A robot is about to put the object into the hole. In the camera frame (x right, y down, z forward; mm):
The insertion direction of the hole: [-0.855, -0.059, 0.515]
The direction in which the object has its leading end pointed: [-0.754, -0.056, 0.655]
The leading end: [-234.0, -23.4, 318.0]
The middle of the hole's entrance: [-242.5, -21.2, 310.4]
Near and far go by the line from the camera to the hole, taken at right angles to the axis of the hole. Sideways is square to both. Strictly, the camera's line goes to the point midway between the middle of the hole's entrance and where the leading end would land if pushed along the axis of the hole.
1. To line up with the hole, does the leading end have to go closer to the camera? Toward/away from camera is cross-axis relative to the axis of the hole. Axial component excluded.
yes
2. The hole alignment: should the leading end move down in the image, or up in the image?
down
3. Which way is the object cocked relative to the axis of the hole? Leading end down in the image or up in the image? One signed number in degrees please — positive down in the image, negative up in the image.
0
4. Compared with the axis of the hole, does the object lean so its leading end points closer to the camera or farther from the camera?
farther
